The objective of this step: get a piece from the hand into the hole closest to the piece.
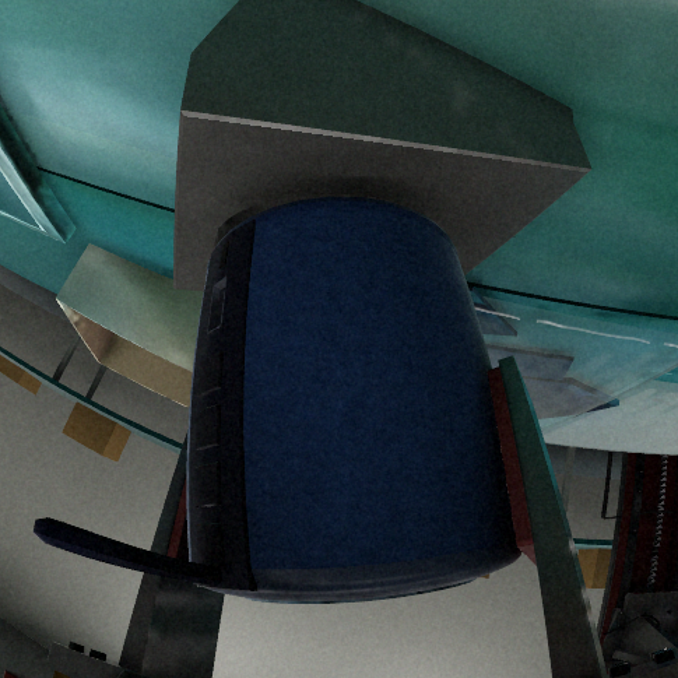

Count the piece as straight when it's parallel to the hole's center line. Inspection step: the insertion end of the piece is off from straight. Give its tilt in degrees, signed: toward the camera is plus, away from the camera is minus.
-12°

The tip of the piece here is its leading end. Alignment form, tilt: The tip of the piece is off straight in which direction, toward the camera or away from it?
The tip is off straight by 12° away from the camera.

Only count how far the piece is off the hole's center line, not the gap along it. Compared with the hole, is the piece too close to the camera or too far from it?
Too close

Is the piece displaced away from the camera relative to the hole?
No

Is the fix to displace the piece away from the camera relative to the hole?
Yes

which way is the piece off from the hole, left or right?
right
